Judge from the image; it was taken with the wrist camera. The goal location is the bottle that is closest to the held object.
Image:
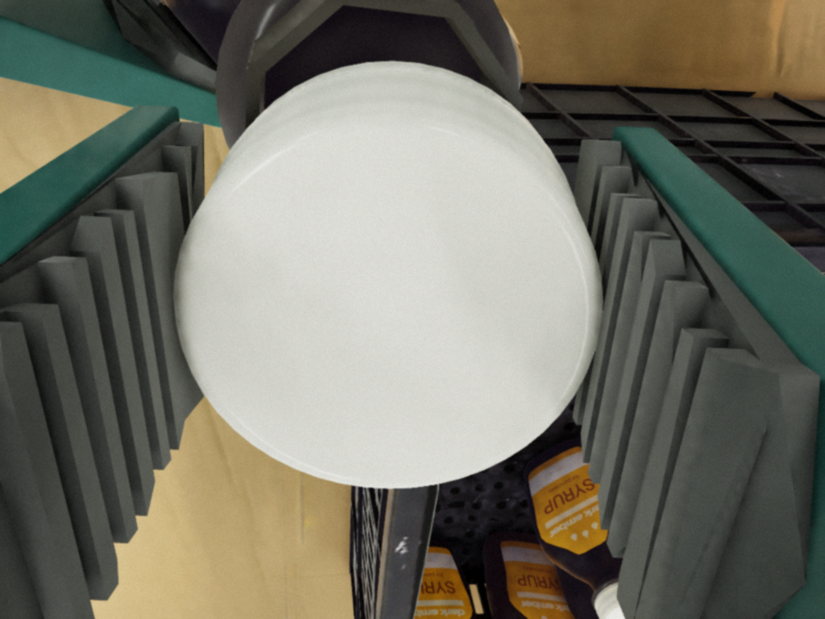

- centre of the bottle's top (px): (384, 140)
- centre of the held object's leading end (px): (392, 240)
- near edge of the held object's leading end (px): (348, 64)
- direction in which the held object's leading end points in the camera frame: [0.00, -0.49, 0.87]
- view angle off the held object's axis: 24°
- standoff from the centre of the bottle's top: 7.7 mm
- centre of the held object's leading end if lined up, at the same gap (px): (391, 163)
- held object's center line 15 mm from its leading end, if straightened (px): (408, 310)
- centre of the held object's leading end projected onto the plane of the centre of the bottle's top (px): (386, 212)

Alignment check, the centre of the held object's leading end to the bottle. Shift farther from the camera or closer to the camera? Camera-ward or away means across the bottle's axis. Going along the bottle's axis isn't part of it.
closer

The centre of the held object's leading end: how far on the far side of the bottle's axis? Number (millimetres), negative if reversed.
8.2

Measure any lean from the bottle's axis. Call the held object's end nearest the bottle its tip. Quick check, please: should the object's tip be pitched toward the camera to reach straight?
Yes

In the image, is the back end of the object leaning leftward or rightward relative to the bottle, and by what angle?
Leftward, 6°

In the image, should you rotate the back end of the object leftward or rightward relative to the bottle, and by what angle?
Rightward, 6°
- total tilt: 7°
